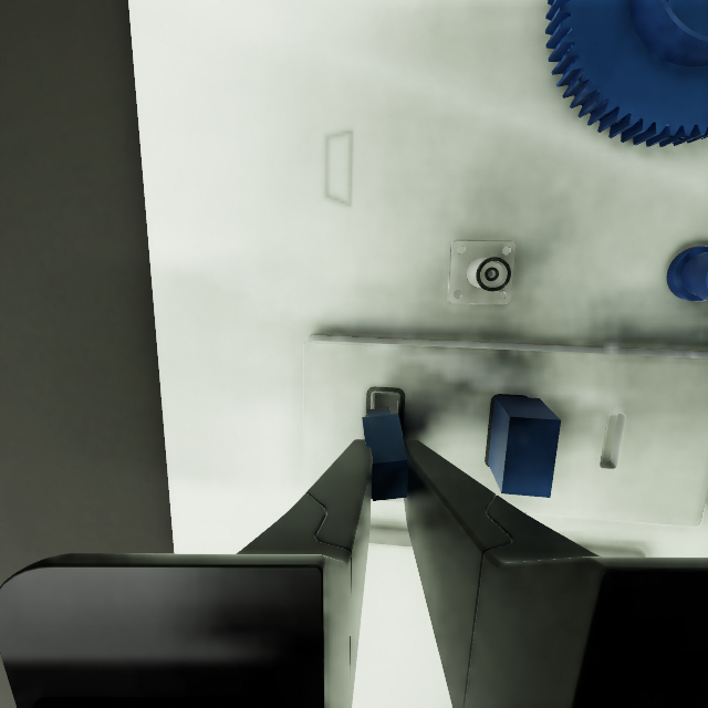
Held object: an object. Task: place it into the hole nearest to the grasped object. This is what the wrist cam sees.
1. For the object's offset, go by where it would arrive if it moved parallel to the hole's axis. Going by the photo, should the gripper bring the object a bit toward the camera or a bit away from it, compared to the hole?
A bit toward the camera, 3.8 mm.
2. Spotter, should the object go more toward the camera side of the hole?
Yes
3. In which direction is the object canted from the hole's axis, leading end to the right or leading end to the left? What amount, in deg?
left, 7 degrees
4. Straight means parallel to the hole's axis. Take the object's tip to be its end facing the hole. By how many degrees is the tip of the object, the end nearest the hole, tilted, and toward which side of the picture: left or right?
7° to the left
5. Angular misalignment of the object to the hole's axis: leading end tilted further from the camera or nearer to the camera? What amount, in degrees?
further, 2 degrees
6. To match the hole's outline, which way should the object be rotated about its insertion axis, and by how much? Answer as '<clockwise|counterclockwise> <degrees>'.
clockwise 8
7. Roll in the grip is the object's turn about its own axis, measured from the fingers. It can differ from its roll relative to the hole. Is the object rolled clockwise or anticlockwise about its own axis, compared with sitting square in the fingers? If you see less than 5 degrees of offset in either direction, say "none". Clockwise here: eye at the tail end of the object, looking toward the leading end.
anticlockwise
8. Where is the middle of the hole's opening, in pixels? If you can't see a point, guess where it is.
[384, 424]
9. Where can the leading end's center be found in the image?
[381, 437]
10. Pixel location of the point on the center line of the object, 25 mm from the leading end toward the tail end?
[389, 479]
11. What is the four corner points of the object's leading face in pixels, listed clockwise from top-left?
[366, 409], [389, 406], [395, 464], [373, 467]
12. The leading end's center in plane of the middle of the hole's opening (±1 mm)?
yes
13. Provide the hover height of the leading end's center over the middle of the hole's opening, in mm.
1.0 mm
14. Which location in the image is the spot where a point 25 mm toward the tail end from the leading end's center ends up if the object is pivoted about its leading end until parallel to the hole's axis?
[376, 481]
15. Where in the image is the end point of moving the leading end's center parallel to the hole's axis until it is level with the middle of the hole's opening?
[381, 436]
